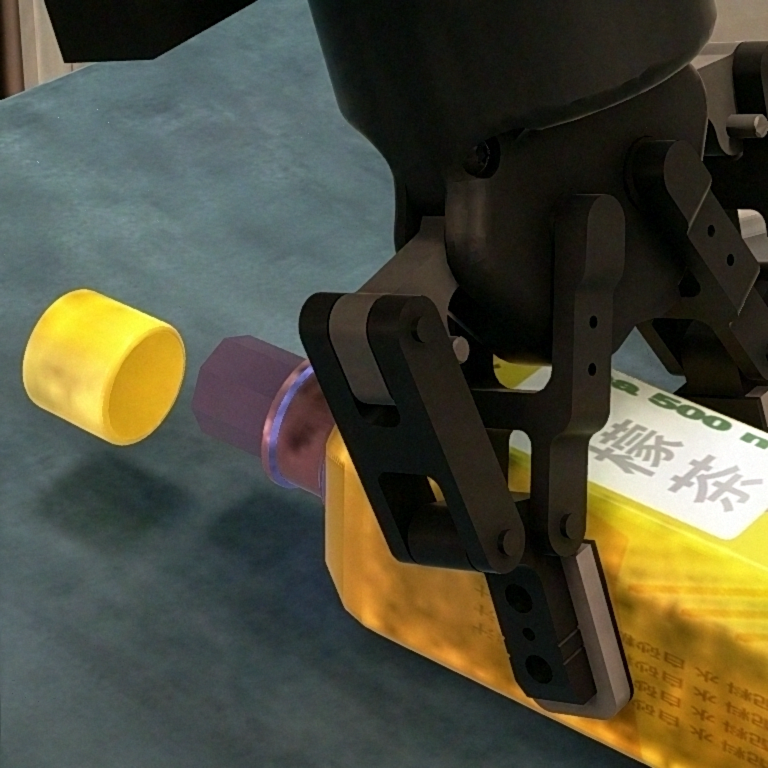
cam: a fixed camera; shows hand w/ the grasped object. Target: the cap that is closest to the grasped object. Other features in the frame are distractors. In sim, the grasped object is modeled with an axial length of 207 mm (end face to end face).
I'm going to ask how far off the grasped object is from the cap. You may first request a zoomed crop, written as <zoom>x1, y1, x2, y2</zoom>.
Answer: <zoom>0, 200, 320, 520</zoom>
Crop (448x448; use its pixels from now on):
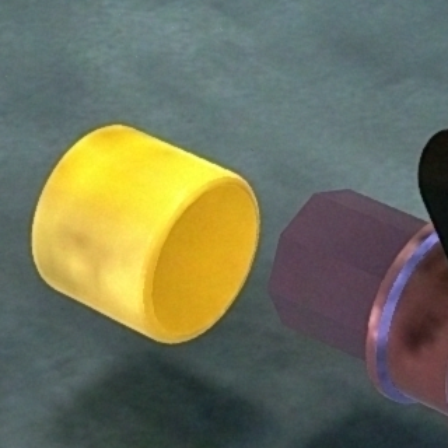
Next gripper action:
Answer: Move the grasped object 8.2 mm toward the bottom of the picture and 11.6 mm toward the viewer. Then guide it straight in.
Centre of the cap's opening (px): (204, 260)
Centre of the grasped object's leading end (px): (315, 256)
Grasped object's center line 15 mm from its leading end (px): (387, 289)
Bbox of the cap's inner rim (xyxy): [152, 185, 255, 334]
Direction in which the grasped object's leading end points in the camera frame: [-0.80, -0.35, 0.49]
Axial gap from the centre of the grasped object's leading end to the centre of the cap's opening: 11.3 mm
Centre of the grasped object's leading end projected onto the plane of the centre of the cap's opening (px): (261, 231)
